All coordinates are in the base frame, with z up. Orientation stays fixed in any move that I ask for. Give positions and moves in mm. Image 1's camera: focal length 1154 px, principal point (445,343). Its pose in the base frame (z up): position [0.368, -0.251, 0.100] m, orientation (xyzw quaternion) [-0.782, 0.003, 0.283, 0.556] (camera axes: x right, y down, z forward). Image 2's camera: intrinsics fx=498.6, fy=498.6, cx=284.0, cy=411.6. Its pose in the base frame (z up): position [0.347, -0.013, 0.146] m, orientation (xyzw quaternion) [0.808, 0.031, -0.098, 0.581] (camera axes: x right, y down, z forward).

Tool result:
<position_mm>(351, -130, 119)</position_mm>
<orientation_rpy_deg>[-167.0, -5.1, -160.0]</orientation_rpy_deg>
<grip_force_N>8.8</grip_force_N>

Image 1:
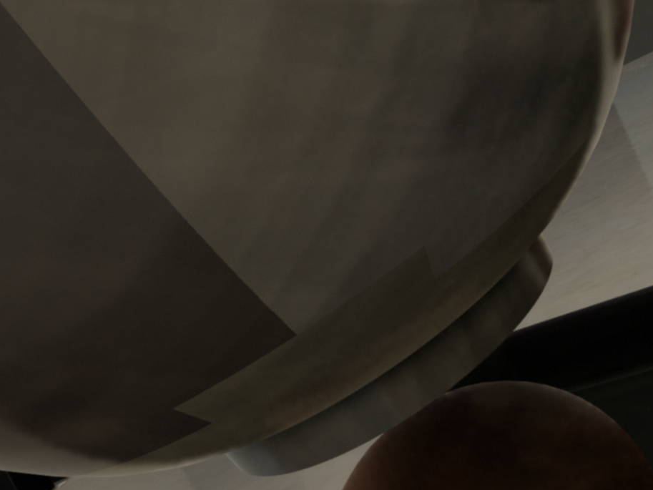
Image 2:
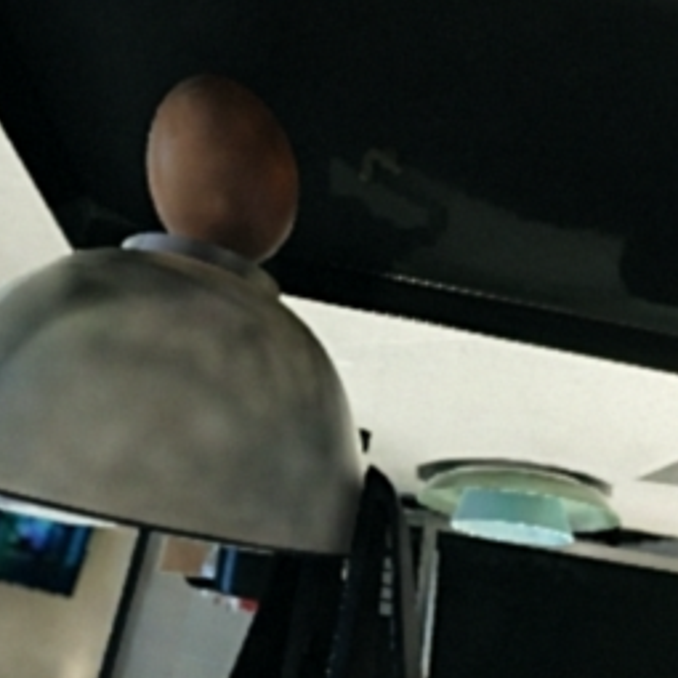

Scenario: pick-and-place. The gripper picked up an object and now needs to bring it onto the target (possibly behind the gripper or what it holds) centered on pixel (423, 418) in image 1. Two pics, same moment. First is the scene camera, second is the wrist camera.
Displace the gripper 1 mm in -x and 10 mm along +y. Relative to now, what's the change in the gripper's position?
(-1, 10, 0)
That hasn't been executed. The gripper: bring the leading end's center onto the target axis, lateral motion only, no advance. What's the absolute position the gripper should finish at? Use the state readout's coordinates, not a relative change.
(350, -130, 119)
